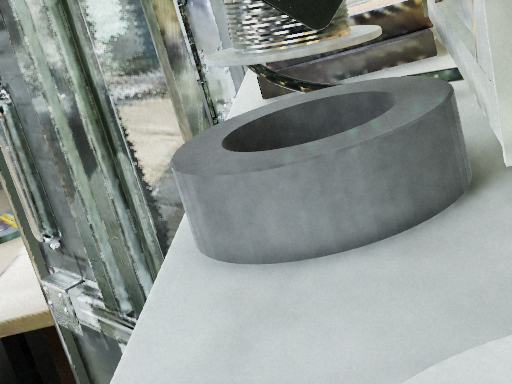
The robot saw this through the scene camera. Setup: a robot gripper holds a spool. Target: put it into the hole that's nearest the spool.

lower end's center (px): (293, 48)
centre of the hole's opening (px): (308, 119)
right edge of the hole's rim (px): (396, 96)
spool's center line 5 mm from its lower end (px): (290, 31)
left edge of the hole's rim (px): (221, 143)
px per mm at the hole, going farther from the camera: 0.8
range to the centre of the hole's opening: 24.9 cm
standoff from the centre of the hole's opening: 20 mm
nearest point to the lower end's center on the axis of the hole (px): (290, 52)
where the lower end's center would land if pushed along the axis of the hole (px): (310, 115)
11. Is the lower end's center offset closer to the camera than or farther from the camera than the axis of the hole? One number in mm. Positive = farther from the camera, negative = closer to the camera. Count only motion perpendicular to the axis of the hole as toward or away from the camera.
6
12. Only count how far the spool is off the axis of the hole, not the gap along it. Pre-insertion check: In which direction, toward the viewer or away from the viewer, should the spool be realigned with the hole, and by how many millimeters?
Toward the viewer, 6 mm
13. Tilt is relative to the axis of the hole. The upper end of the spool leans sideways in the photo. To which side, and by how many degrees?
Right, 5°
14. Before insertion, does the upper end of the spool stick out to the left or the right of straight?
right
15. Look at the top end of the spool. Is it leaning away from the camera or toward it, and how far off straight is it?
Away from the camera, 2 degrees
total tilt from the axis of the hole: 6 deg
